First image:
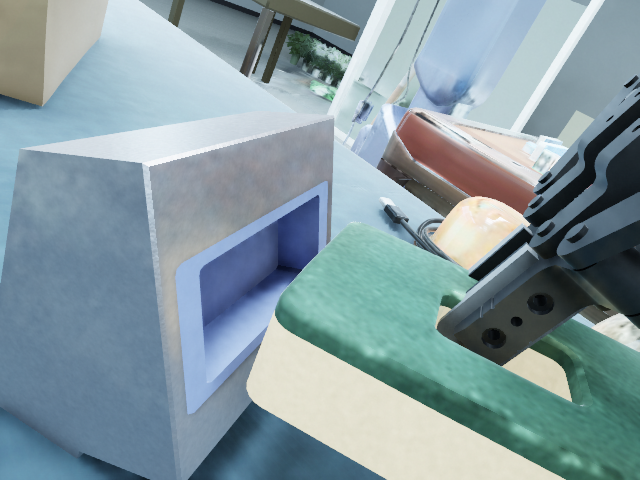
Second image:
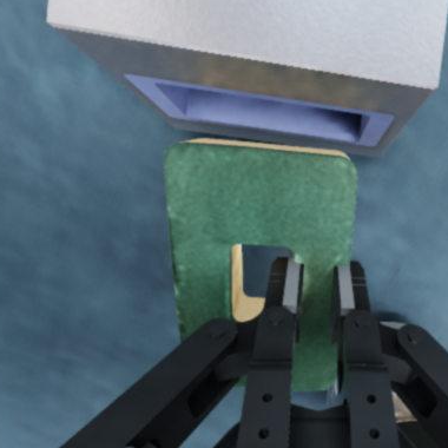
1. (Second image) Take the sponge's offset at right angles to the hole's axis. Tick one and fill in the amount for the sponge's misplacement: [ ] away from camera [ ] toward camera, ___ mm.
Away from camera, 3.4 mm

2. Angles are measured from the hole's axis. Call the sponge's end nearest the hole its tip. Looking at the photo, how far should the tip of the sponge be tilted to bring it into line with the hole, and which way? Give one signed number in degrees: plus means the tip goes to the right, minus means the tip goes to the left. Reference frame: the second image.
5°

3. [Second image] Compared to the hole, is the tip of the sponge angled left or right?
Left.

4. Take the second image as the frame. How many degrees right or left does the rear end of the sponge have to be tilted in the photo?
5° left.

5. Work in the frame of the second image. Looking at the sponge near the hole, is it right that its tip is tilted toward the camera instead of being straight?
Yes

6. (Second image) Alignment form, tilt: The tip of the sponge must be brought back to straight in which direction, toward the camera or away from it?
The tip must be brought back 18° away from the camera.

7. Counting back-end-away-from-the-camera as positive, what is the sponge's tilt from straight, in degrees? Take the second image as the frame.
18 degrees
